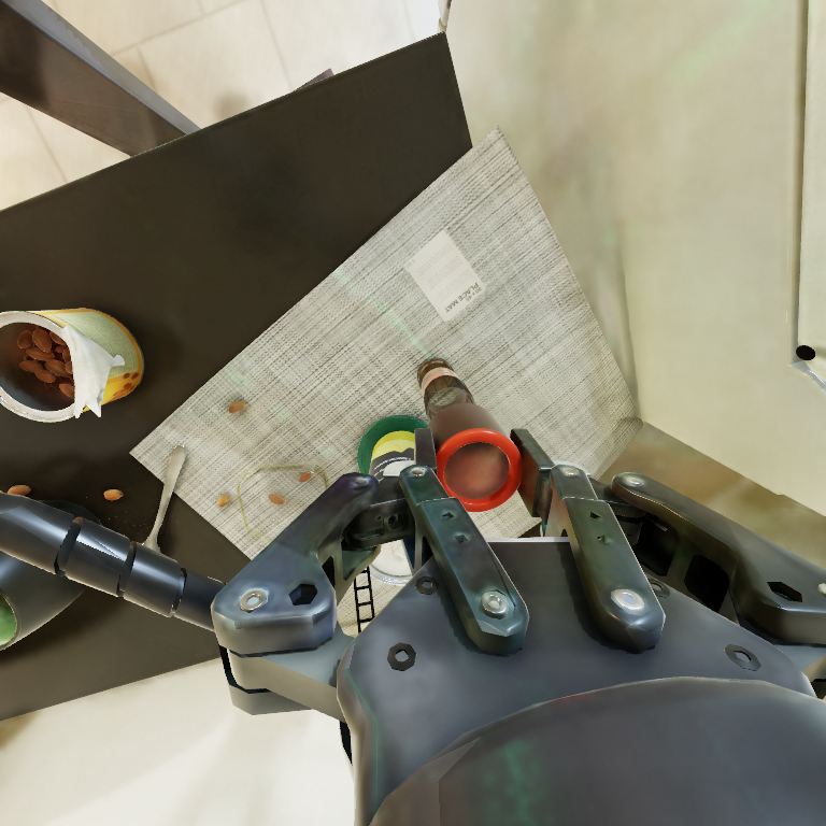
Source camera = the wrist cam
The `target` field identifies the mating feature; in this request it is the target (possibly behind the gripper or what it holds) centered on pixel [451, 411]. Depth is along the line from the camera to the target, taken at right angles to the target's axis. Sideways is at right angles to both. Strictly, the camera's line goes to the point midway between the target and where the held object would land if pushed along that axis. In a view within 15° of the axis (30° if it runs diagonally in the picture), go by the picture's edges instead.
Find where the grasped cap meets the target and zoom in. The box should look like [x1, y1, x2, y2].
[360, 340, 550, 530]
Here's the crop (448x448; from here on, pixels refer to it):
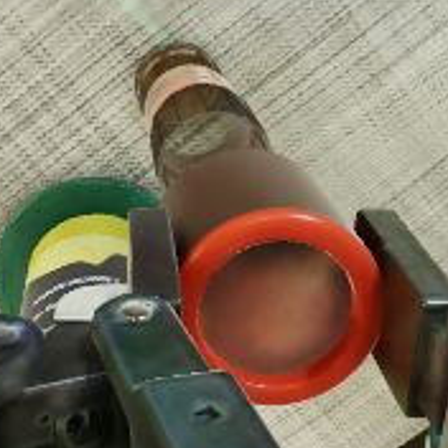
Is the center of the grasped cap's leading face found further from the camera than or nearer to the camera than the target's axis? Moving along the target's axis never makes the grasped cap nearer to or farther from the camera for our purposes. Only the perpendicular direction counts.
Nearer
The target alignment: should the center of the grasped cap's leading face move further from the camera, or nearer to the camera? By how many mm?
Further, 4 mm
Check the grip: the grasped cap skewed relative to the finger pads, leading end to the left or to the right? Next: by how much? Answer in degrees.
Right, 1°
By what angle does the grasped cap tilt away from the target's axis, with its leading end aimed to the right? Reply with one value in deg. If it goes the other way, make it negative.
1
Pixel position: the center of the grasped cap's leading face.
(243,235)
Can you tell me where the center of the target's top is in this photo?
(216,169)
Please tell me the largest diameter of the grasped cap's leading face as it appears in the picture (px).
183 px
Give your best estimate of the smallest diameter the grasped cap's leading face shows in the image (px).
167 px
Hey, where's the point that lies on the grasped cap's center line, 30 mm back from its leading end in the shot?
(266,300)
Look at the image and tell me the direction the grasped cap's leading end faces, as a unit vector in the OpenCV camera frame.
[-0.01, -0.32, 0.95]
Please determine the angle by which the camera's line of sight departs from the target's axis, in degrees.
20°
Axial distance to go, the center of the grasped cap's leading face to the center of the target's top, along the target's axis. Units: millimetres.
57 mm
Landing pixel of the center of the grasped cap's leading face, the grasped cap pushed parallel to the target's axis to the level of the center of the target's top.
(211,154)
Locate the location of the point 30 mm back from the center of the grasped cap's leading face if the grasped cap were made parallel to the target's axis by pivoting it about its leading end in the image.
(268,299)
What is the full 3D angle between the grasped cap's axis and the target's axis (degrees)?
1°
